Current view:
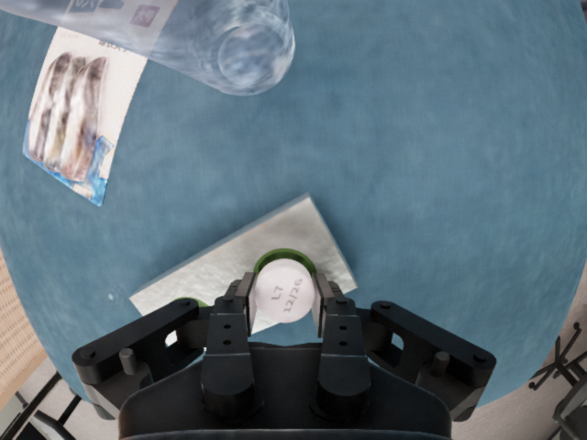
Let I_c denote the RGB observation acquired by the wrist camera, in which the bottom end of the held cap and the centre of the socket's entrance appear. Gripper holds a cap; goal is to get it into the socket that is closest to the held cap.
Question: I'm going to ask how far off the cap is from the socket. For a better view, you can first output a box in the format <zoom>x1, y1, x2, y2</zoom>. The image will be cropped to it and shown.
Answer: <zoom>240, 210, 350, 320</zoom>
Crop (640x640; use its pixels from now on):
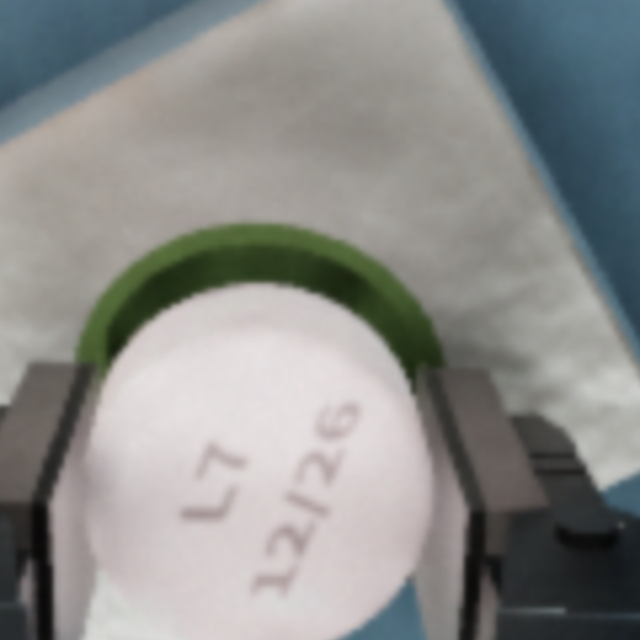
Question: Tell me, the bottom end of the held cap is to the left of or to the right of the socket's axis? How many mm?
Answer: right, 0.2 mm
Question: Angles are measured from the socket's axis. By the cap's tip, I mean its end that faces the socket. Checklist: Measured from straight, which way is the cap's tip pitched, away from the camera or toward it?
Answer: The tip is pitched 13° away from the camera.
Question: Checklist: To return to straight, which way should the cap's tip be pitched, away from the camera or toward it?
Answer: The tip should be pitched 13° toward the camera.
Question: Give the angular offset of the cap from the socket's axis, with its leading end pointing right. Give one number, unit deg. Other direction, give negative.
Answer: -2
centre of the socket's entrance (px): [259, 396]
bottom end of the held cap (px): [256, 440]
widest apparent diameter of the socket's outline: 333 px
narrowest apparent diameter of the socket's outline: 289 px
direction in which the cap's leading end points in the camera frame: [-0.05, -0.06, 1.00]
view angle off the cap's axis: 18°
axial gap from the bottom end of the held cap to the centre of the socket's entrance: 8.5 mm
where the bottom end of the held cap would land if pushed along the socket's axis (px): [260, 399]
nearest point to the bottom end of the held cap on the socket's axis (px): [255, 437]
